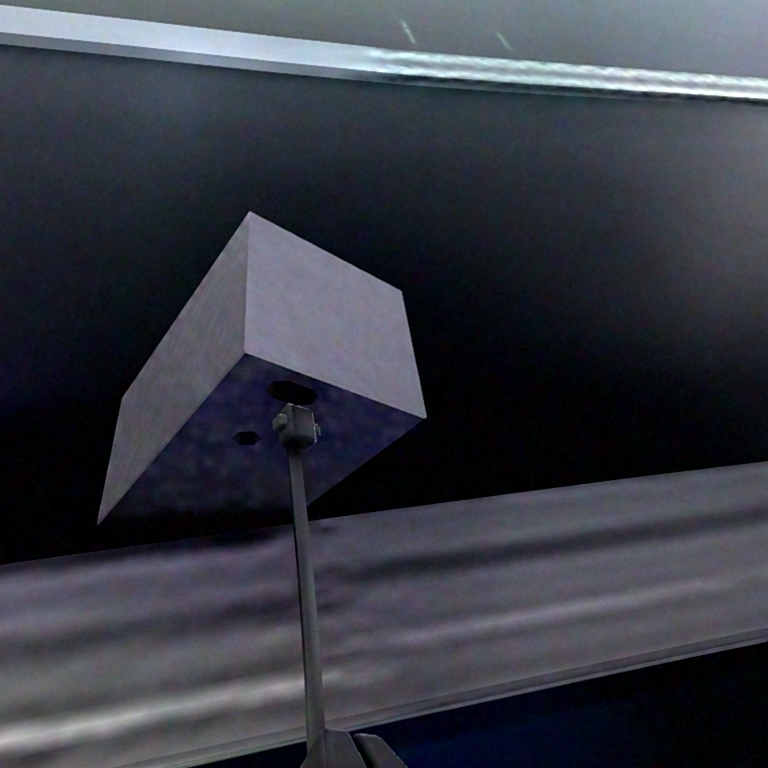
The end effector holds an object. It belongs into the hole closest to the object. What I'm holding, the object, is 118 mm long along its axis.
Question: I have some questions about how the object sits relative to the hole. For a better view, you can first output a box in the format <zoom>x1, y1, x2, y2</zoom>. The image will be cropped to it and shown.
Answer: <zoom>140, 320, 400, 580</zoom>
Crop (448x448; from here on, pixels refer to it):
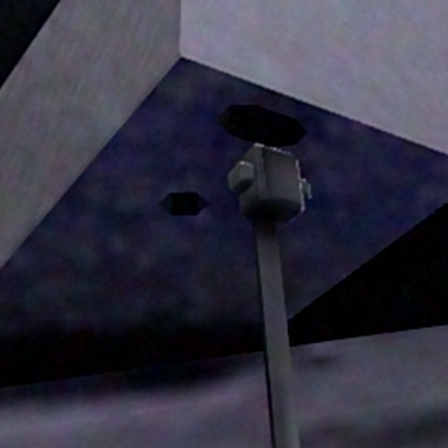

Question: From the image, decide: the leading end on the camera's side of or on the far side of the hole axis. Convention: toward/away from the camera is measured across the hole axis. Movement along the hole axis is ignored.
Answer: camera's side

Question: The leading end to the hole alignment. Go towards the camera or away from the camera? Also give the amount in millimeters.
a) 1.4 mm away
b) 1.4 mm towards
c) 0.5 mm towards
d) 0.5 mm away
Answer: a

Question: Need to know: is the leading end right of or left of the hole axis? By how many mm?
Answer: right, 0.6 mm

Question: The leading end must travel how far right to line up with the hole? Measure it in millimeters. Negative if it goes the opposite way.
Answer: -0.6

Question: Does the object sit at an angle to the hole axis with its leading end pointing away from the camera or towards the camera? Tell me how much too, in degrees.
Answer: away, 4°

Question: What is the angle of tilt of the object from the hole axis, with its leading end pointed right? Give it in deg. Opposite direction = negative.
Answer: -1
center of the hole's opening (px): (261, 127)
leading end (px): (266, 156)
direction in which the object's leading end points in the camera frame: [-0.15, -0.75, 0.65]
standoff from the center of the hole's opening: 5.9 mm
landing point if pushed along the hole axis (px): (265, 120)
